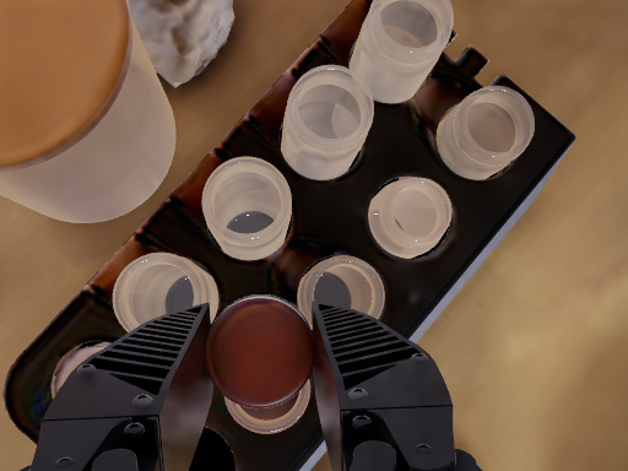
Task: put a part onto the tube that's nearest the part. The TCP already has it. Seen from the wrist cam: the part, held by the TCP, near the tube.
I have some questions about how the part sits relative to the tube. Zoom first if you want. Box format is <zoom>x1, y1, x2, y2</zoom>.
<zoom>70, 161, 380, 471</zoom>
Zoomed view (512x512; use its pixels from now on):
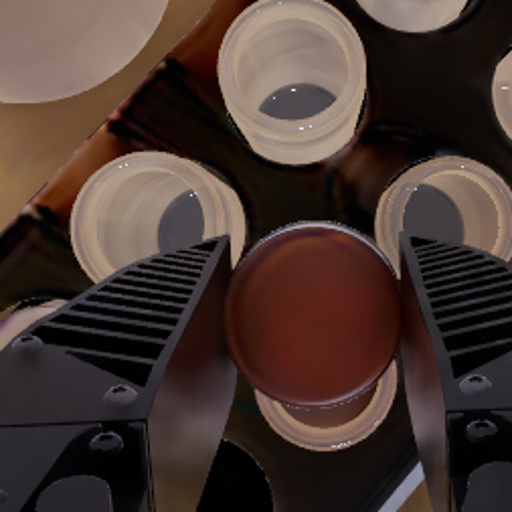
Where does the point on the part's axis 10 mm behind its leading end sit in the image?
[314, 314]
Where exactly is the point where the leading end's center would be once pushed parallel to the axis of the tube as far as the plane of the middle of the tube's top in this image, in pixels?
[315, 304]
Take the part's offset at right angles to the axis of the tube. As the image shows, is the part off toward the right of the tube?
No
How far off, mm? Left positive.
2.0 mm
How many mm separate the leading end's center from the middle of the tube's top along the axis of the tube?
Hard to tell when looking along the axis: about 0 to 20 mm. A look from the side would settle it.
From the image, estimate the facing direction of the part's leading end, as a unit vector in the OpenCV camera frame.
[-0.06, 0.06, 1.00]
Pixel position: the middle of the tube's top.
[325, 380]
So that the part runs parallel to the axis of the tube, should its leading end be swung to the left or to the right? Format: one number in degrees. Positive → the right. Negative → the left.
-1.1
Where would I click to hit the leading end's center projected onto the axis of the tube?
[326, 389]
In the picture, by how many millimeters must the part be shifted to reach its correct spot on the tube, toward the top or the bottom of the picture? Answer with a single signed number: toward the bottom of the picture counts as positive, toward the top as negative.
+14.1 mm
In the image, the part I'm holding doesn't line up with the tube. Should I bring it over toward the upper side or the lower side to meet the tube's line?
lower
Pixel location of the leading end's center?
[315, 308]
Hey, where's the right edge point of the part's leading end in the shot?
[403, 307]
